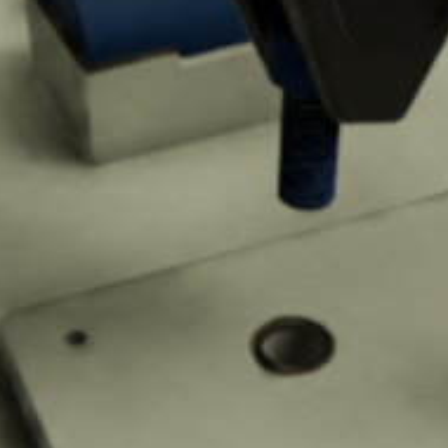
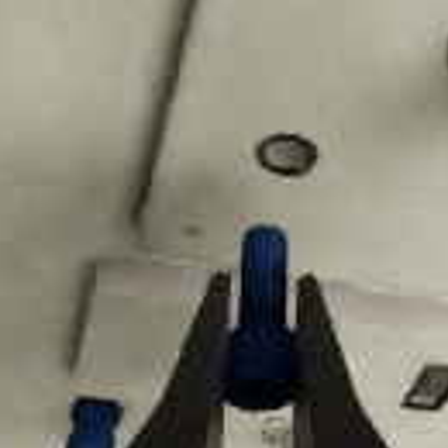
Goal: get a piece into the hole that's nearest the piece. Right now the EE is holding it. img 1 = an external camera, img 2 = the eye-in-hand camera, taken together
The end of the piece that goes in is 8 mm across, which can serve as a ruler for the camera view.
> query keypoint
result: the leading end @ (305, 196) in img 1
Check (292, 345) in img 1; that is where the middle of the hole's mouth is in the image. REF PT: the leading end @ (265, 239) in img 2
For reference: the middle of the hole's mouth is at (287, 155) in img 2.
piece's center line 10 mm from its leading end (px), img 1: (309, 136)
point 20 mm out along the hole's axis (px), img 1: (293, 239)
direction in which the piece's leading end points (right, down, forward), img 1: [0.03, 0.79, 0.61]
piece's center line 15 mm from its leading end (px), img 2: (262, 315)
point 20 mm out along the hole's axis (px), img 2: (285, 240)
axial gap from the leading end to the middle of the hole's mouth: 23.2 mm
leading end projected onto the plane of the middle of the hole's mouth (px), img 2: (269, 138)
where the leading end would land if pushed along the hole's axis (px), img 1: (303, 319)
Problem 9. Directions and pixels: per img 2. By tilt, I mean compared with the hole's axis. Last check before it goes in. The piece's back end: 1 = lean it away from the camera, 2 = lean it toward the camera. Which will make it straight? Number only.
1
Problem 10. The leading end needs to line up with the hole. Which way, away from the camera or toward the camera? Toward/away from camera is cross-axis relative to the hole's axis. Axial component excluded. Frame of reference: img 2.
away
